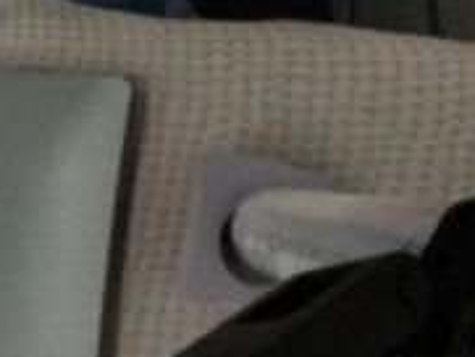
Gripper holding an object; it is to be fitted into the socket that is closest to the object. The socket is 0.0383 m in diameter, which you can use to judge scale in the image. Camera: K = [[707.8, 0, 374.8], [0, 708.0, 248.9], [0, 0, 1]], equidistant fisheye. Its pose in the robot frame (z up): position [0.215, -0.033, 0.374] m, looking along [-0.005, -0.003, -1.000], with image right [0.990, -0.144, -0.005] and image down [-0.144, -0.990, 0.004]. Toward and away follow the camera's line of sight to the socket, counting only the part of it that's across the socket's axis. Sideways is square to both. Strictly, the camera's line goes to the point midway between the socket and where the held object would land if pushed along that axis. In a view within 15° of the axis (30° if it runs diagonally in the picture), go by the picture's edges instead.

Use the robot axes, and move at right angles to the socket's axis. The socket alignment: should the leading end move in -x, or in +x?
-x

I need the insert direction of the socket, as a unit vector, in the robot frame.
[-0.50, -0.07, -0.86]

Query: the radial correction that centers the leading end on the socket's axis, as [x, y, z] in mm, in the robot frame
[-2.3, -5.9, 1.8]

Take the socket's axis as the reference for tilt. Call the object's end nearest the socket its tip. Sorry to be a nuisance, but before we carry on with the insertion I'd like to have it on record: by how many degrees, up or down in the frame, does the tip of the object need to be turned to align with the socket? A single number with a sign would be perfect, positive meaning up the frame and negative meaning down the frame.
-14°

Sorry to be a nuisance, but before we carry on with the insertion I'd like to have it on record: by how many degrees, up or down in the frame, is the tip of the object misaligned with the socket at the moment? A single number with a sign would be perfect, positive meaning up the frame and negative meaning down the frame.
+14°

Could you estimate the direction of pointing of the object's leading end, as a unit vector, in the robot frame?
[-0.47, 0.18, -0.86]

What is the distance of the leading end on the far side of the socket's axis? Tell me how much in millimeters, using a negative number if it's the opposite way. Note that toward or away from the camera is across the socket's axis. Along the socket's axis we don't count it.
+4.4

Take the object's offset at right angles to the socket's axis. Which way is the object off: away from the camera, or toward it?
away

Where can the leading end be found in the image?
[269, 229]

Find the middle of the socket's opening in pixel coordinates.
[259, 245]

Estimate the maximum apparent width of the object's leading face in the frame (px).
82 px

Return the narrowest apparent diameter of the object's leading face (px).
75 px

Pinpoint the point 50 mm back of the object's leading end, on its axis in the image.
[314, 241]

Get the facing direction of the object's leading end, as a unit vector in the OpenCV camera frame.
[-0.49, -0.12, 0.87]

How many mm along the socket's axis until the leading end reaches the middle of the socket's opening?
Can't tell exactly from this far: probably 0 to 18 mm. A closer look would help.

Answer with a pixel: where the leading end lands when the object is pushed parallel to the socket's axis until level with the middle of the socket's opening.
[263, 232]
